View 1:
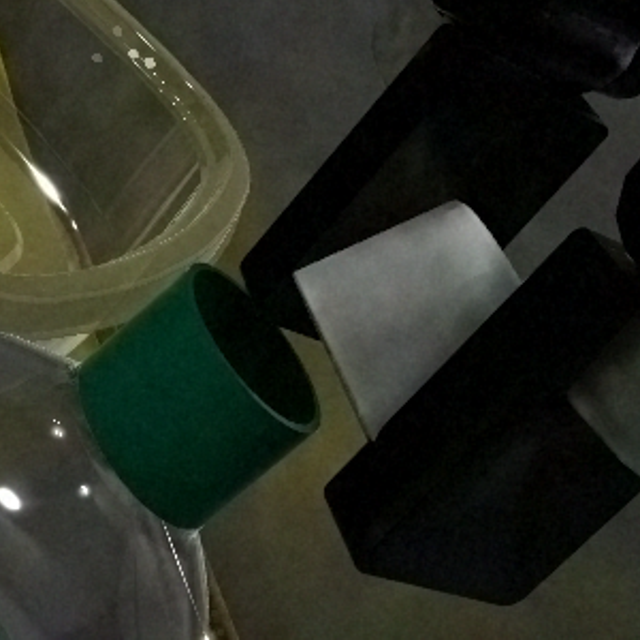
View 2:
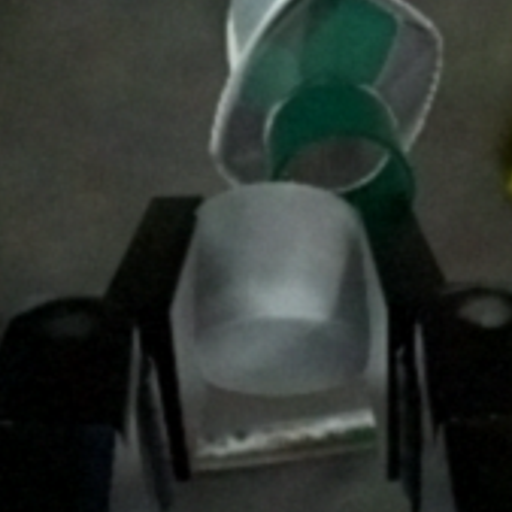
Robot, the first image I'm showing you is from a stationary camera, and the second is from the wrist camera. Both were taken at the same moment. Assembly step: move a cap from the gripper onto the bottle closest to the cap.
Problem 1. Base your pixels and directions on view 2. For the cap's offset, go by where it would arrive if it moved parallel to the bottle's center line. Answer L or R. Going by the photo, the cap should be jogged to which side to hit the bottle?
R

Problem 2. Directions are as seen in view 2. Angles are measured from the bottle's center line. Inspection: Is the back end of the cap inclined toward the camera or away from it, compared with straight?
The back end is inclined 23° away from the camera.

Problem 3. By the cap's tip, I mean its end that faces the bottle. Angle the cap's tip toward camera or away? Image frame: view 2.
away

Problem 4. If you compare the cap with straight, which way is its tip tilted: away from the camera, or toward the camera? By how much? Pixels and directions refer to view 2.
Toward the camera, 23 degrees

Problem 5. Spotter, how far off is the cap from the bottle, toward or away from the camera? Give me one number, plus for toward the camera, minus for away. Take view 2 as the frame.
-1.1 mm

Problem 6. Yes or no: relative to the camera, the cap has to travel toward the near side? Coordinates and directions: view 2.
Yes

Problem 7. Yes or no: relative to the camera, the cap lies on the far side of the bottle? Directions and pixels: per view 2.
Yes
